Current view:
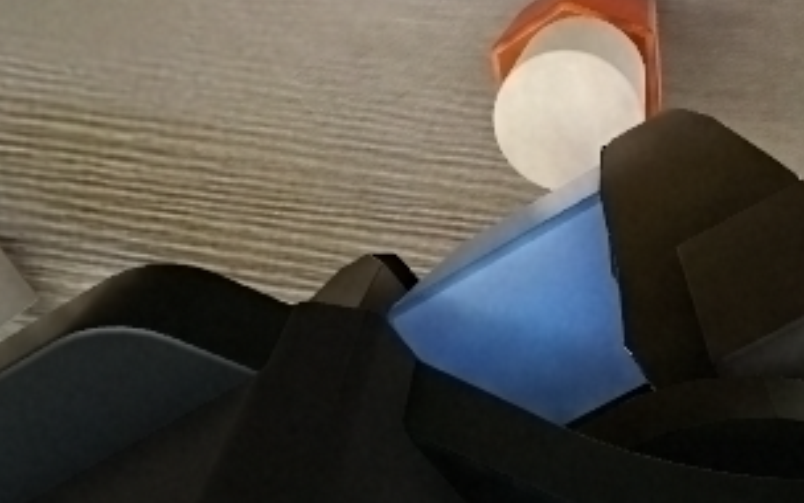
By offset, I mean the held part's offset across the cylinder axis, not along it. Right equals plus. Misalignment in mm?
8.6 mm

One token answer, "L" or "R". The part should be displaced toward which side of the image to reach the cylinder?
L

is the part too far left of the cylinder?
no

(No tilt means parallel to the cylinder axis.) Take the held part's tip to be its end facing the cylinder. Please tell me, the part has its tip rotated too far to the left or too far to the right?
Too far to the right.

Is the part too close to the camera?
No.

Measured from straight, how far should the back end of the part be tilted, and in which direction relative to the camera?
14°, away from the camera
